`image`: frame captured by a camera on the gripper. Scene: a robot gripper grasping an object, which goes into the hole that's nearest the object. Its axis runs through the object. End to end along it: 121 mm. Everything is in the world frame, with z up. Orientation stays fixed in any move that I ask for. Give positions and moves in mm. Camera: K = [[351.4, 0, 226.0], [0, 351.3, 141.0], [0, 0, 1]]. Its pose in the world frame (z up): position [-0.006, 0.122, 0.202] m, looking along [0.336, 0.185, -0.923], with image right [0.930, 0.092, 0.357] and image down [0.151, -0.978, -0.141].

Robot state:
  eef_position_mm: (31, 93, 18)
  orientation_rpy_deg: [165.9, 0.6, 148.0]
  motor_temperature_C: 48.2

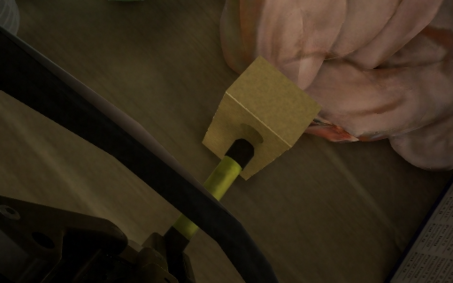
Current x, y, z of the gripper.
(31, 93, 18)
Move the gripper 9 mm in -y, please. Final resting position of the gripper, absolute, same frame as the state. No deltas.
(31, 84, 18)
